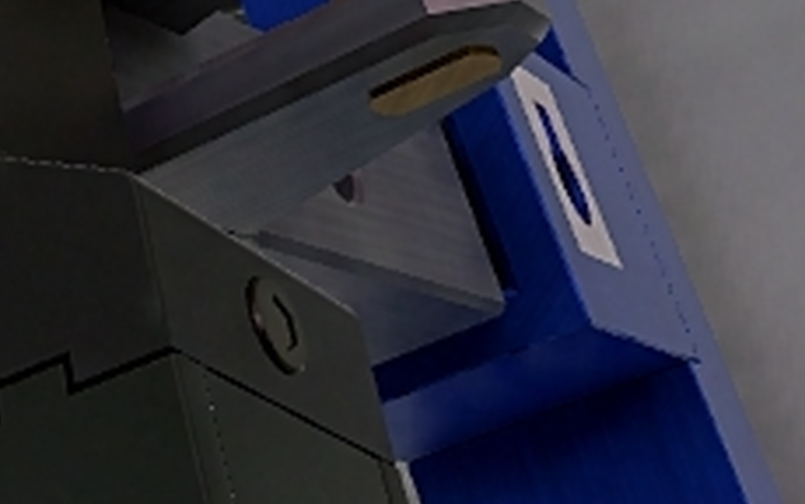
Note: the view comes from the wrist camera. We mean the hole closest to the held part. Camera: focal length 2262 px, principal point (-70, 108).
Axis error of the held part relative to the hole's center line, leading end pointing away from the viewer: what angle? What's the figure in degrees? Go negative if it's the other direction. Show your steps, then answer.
If it were straight, the held part would be seen about 20° from end-on
It's seen about 24° from end-on
Its tail end leans 24 - 20 = 4° away from the viewer, so its leading end points toward the viewer
Answer: -4

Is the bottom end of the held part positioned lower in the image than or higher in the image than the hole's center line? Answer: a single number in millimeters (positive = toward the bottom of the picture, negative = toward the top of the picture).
1.9

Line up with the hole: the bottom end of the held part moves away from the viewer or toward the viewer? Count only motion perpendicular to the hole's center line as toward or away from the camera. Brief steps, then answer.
Leading end at (373, 249), hole at (365, 225)
Gap along the axis ≈ 4.5 mm
Pushed straight in, it lands at (389, 255)
Its miss has a component of 33.0 px toward the viewer
Scale that way ≈ 10.38 px/mm
Offset = 33.0 / 10.38 = 3.2 mm
Answer: Away
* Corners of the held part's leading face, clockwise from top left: (244, 191), (435, 105), (512, 312), (311, 392)
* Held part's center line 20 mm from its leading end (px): (279, 220)
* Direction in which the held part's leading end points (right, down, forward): [0.55, 0.17, 0.82]
